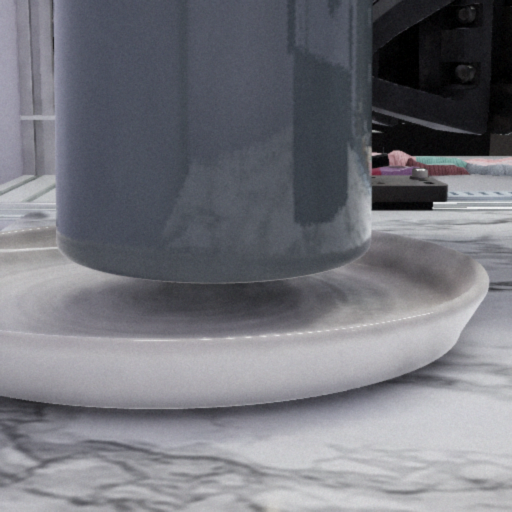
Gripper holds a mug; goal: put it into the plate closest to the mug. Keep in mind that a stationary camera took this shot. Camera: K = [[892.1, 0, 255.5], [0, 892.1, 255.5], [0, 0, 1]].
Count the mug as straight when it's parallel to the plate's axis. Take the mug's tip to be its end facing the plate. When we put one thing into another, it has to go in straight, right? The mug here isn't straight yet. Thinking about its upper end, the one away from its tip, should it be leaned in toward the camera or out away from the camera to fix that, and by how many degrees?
Out away from the camera, 4 degrees.

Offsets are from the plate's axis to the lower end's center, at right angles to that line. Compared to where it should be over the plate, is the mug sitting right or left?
right

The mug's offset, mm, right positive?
10 mm

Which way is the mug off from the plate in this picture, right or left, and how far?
Right, 10 mm
